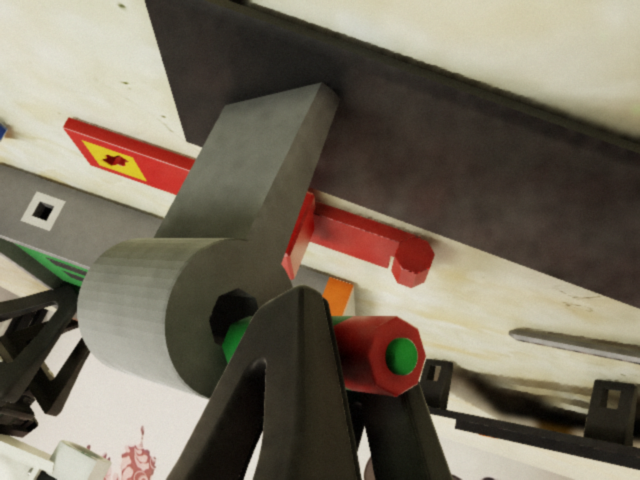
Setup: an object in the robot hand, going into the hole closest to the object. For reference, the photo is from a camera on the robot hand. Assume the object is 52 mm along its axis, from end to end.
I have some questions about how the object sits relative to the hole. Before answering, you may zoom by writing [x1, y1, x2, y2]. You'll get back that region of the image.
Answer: [130, 180, 360, 410]
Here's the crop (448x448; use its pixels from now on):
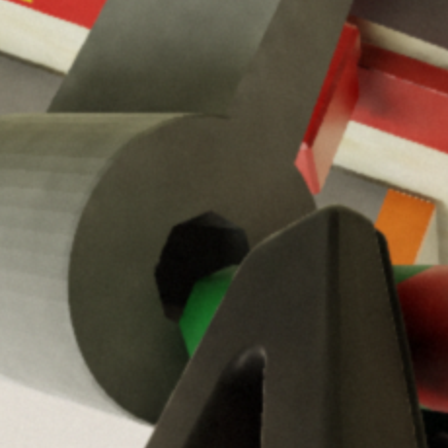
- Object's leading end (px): (228, 322)
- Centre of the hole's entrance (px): (206, 272)
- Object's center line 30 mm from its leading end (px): (383, 333)
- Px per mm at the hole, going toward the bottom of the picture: 9.0
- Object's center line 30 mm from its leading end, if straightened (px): (412, 358)
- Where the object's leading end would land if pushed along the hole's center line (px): (223, 321)
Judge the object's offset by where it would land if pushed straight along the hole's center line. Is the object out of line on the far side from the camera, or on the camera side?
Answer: On the far side from the camera, 3.7 mm.
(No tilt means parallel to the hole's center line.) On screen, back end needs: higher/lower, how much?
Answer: Lower, 4°
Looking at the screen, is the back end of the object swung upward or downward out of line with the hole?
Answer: upward
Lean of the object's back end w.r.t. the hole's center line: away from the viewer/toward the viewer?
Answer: Toward
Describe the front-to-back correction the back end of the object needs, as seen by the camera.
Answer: Leaning away from the camera
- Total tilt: 9°
